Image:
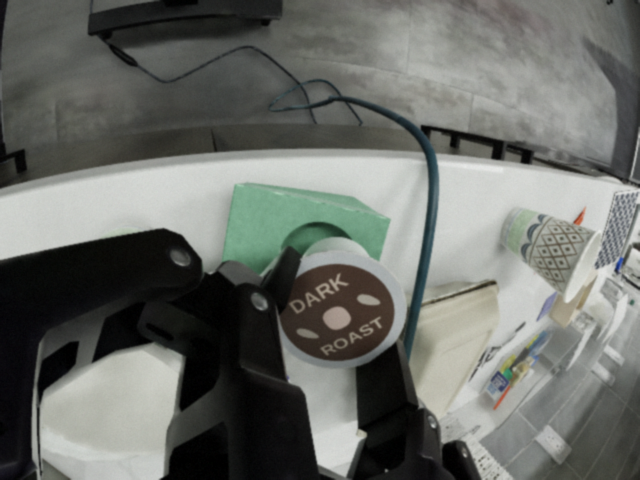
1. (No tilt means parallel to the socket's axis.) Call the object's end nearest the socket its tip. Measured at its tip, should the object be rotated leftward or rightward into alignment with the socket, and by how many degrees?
Leftward, 6.0°

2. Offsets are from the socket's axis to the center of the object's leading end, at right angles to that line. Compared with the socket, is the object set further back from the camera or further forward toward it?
Further back

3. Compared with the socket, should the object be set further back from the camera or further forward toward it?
Further forward

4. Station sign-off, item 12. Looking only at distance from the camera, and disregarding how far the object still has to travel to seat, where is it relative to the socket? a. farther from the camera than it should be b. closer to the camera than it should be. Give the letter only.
a

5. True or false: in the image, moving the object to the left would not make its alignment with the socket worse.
True

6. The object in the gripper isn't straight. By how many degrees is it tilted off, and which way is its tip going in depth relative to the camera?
3.3°, tip toward the camera

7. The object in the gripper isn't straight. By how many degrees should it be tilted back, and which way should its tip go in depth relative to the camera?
3.3°, tip away from the camera
